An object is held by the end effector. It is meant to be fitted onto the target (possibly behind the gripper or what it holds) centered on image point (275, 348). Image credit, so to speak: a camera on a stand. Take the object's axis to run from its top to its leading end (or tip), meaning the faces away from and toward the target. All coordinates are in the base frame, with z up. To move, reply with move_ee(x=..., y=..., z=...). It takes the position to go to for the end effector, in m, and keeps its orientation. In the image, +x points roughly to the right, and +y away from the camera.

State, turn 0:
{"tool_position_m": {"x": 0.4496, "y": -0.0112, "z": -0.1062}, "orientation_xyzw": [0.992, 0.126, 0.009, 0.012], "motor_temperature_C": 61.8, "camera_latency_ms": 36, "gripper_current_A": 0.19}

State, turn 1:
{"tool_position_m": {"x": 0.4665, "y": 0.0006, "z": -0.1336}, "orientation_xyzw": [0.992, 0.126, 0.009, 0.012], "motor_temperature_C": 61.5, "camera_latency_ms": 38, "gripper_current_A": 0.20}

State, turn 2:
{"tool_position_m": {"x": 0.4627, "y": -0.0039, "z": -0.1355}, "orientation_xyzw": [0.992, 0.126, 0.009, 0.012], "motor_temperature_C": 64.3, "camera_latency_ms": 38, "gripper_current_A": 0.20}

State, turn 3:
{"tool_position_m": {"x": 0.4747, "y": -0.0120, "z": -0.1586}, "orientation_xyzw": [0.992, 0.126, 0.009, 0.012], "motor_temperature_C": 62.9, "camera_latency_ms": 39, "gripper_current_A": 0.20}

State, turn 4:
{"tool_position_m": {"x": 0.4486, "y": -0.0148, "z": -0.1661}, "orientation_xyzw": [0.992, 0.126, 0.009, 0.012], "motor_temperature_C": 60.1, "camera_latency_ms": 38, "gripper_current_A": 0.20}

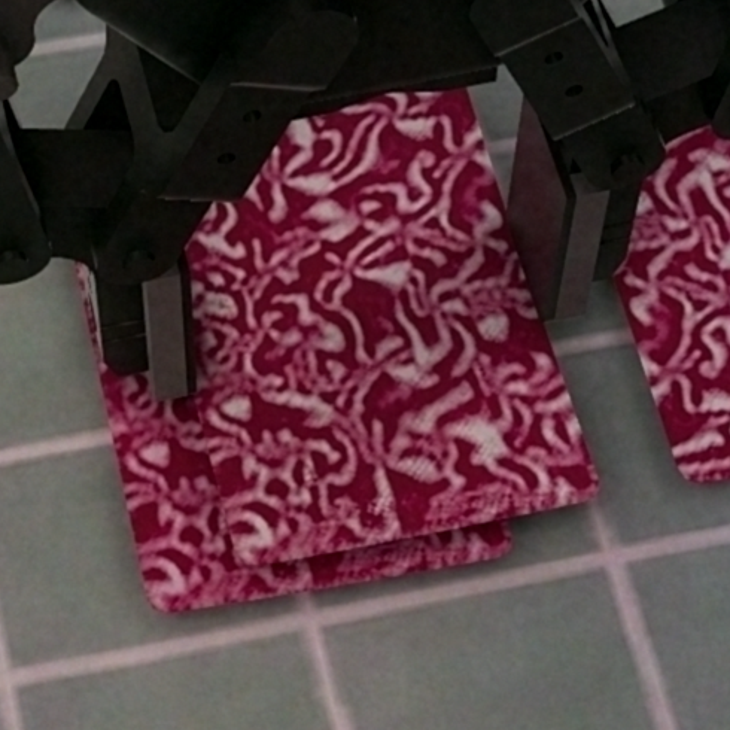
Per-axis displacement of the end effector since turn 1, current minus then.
{"x": -0.0179, "y": -0.0154, "z": -0.0325}

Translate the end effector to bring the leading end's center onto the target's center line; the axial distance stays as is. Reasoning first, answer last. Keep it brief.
Now at {"x": 0.4486, "y": -0.0148, "z": -0.1661}
Move by {"x": -0.0120, "y": -0.0059, "z": 0.0000}
x: 0.4486 - 0.0120 = 0.4366
y: -0.0148 - 0.0059 = -0.0207
z: -0.1661 + 0.0000 = -0.1661
Final answer: move_ee(x=0.4366, y=-0.0207, z=-0.1661)

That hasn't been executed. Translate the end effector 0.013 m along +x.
move_ee(x=0.4616, y=-0.0148, z=-0.1661)
